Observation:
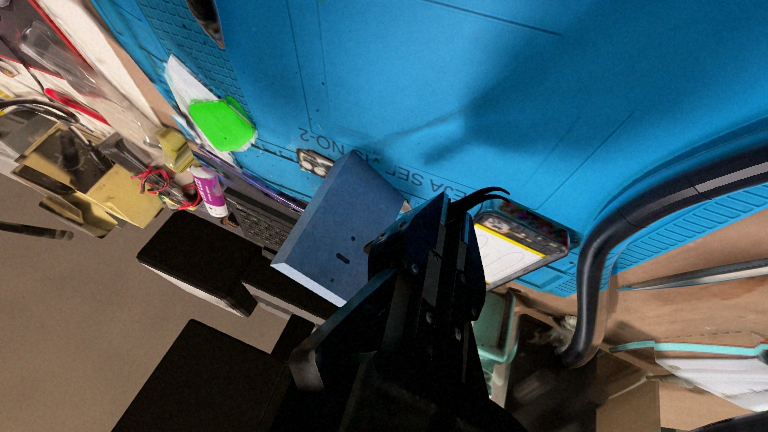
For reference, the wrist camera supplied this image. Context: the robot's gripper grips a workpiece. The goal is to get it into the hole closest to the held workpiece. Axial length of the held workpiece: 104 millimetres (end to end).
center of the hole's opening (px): (343, 258)
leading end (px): (365, 251)
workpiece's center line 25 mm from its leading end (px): (389, 240)
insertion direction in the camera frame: [-0.62, 0.18, 0.76]
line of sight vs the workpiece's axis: 41 degrees
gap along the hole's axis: 26.8 mm
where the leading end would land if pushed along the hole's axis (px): (345, 254)
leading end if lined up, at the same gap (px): (363, 256)
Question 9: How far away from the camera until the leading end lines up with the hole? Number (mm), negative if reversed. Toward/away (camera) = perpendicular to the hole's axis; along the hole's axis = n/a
-2.6
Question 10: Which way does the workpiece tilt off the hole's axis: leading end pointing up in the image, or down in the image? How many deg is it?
down, 11 degrees
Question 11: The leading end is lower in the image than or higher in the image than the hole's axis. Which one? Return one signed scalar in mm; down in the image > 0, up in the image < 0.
-2.6
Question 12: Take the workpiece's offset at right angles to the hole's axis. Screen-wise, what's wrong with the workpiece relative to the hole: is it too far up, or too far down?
It's too far up on the screen.
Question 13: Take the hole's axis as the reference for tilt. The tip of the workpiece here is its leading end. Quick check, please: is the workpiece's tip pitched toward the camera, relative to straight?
Yes
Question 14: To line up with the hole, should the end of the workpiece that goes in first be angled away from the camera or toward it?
away
